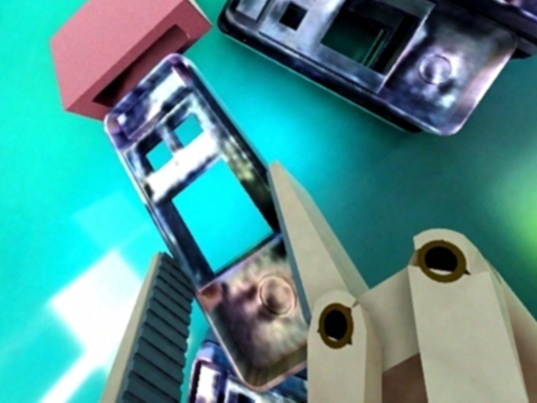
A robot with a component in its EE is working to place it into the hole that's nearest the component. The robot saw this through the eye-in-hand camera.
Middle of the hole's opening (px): (141, 69)
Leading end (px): (143, 87)
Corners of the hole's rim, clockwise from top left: (90, 101), (174, 22), (191, 37), (112, 108)
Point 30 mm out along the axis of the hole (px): (161, 115)
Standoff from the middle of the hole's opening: 1.9 mm
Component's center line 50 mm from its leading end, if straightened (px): (179, 170)
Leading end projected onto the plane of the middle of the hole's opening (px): (142, 84)
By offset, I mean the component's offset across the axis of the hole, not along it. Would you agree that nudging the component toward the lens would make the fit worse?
No
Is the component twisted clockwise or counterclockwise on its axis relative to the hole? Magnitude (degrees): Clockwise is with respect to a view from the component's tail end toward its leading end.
0°
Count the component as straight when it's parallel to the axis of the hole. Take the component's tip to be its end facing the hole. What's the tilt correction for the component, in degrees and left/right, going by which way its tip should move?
8° right
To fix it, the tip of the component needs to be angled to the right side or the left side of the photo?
It needs to be angled to the right side.
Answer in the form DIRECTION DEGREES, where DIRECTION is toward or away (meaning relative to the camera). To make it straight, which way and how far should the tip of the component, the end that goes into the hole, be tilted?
away 10
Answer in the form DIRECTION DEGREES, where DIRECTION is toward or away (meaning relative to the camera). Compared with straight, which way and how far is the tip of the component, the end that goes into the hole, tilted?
toward 10
